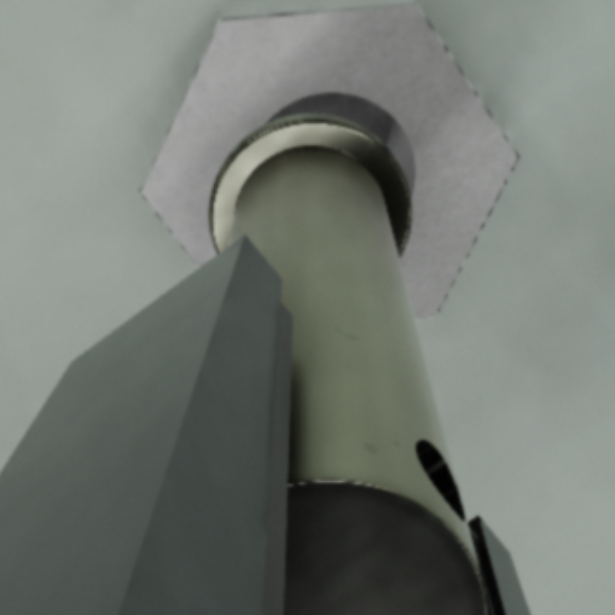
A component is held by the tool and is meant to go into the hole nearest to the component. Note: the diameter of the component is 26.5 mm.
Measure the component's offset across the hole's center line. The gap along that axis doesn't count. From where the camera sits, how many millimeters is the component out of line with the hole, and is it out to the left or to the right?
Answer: 3.4 mm, to the left
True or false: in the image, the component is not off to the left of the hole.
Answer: False
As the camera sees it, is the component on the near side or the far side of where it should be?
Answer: the near side
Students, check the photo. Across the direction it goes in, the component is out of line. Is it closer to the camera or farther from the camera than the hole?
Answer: Closer
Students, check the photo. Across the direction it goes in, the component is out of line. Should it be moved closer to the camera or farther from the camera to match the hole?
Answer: Farther
